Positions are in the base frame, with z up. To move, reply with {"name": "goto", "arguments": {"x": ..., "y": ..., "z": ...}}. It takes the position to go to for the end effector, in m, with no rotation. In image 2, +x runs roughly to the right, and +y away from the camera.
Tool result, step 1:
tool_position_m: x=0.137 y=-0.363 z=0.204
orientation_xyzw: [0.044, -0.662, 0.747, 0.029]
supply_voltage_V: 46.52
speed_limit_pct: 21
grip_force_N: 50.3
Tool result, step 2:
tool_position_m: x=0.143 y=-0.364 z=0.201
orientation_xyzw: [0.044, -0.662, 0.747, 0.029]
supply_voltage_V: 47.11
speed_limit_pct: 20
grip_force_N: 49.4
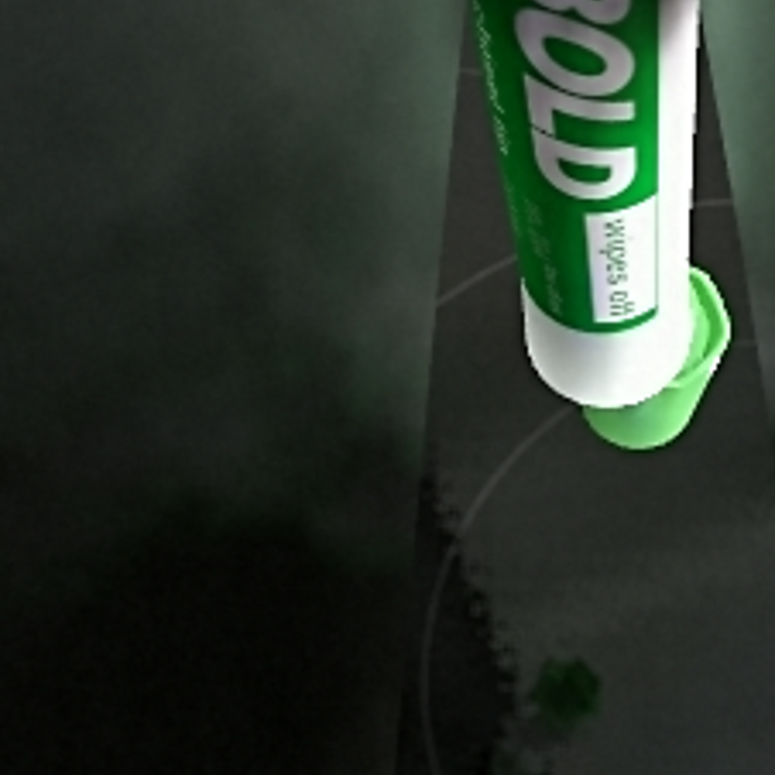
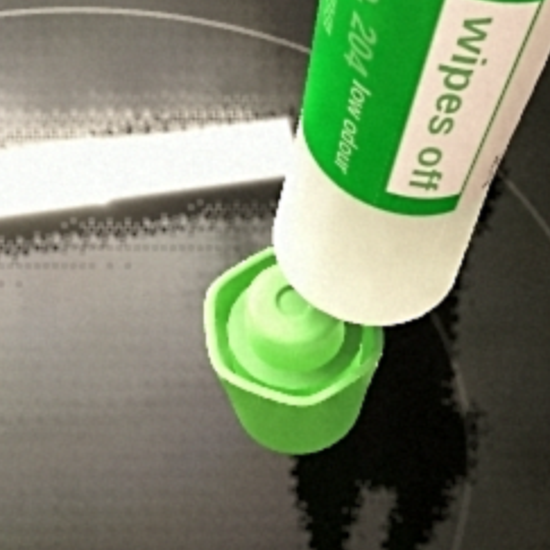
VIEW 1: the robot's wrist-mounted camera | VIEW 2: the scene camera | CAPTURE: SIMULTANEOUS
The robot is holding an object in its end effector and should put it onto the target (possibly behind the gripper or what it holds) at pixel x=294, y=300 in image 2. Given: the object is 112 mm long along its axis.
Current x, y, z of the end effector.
x=0.143 y=-0.364 z=0.201

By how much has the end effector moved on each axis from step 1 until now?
x=0.006 y=-0.001 z=-0.003
